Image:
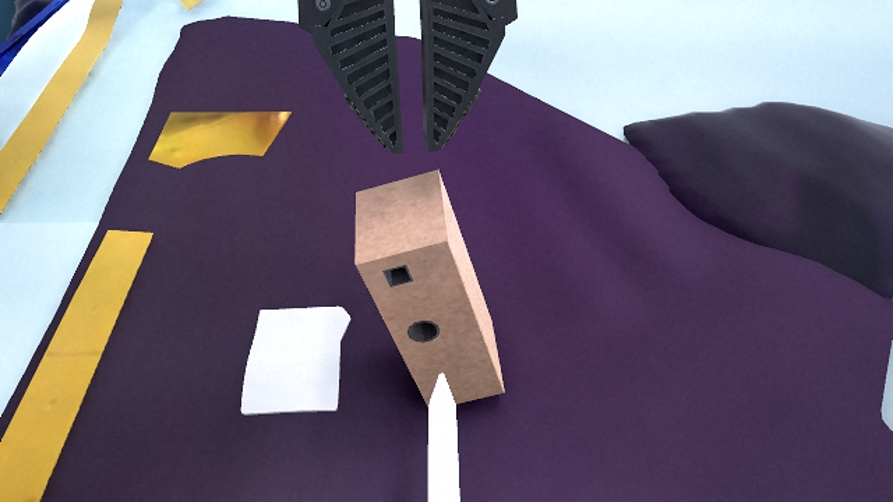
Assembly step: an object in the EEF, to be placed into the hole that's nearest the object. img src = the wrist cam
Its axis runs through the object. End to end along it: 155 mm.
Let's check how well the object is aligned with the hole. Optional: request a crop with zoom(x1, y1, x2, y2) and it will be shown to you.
zoom(350, 250, 540, 440)
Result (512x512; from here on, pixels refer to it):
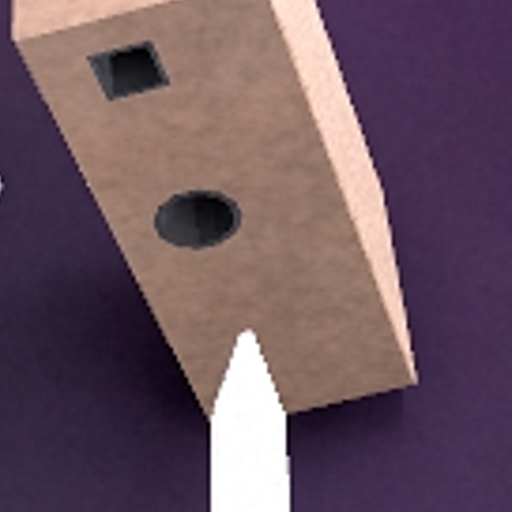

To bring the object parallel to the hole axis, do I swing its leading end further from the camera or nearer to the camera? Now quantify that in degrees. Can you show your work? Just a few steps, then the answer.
Leading end at [246, 334]
20 mm back along its center line: [248, 447]
If it were straight, that would be at [260, 471]
The difference has a component of 21.1 px nearer to the camera
At about 5.04 px/mm, that's 21.1 / 5.04 = 4.2 mm
Its rear end leans asin(4.2 / 20) = 12° that way, so its leading end points further from the camera
=> 12° nearer

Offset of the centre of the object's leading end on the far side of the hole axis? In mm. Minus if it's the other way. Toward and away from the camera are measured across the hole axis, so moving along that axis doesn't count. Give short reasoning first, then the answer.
Leading end at [246, 334], hole at [197, 219]
Gap along the axis ≈ 25.0 mm
Pushed straight in, it lands at [231, 185]
Its miss has a component of 30.9 px nearer to the camera
Scale that way ≈ 5.0 px/mm
Offset = 30.9 / 5.0 = 6.2 mm
=> -6.2

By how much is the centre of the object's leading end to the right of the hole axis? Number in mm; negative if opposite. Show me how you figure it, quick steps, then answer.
Leading end at [246, 334], hole at [197, 219]
Gap along the axis ≈ 25.0 mm
Pushed straight in, it lands at [231, 185]
Its miss has a component of 36.3 px to the right
Scale that way ≈ 7.49 px/mm
Offset = 36.3 / 7.49 = 4.8 mm
=> 4.8

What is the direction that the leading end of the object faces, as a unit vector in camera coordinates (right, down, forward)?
[-0.02, -0.50, 0.87]
